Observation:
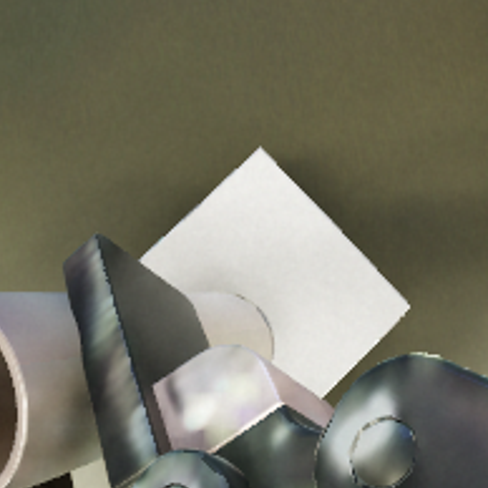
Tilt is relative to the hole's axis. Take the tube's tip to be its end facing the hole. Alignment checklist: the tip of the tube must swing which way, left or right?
left
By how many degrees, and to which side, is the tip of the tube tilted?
23.9° to the right
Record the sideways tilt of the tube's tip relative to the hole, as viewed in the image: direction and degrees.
Right, 23.9°
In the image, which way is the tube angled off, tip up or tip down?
Tip up
